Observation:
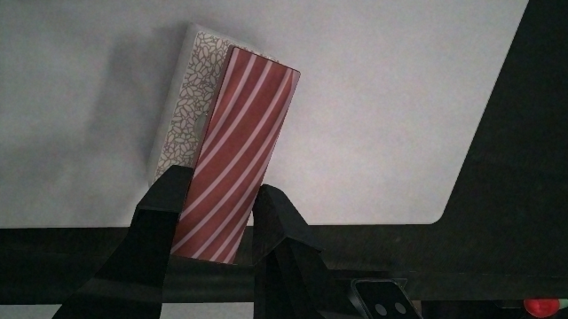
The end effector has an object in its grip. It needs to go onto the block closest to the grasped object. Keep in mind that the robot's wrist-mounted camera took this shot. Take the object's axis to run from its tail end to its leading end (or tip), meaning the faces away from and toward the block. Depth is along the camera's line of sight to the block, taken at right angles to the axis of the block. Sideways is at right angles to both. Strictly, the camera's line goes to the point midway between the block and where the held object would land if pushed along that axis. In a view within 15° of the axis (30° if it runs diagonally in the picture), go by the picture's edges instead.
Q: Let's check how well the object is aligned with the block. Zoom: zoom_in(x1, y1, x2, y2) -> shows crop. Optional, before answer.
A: zoom_in(70, 0, 380, 310)
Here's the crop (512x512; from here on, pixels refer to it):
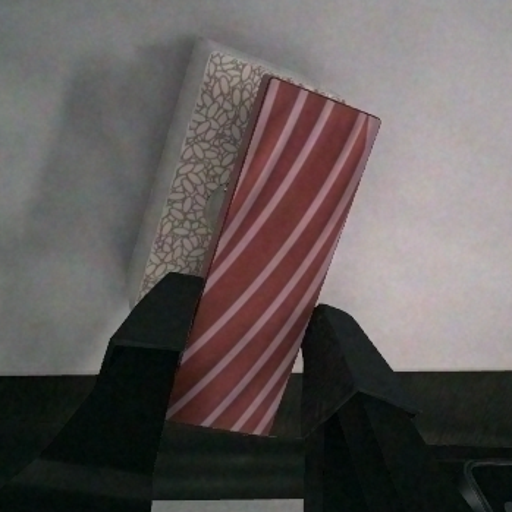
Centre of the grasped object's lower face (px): (263, 257)
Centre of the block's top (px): (236, 212)
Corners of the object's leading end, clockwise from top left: (263, 71), (370, 110), (263, 417), (160, 398)
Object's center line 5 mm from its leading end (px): (266, 264)
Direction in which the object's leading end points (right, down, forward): [-0.27, -0.31, 0.91]
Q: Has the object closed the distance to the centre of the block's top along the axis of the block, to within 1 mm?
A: No
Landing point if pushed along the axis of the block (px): (240, 218)
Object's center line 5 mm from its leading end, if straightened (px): (268, 267)
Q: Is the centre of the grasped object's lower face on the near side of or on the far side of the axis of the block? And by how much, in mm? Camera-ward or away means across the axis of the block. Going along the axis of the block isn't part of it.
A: Far side, 1.8 mm
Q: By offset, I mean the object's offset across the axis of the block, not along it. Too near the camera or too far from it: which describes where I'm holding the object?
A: Too far from it.
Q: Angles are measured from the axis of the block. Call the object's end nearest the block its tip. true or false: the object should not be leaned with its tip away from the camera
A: true
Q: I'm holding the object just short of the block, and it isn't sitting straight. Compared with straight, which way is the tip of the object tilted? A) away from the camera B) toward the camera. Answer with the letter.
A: A
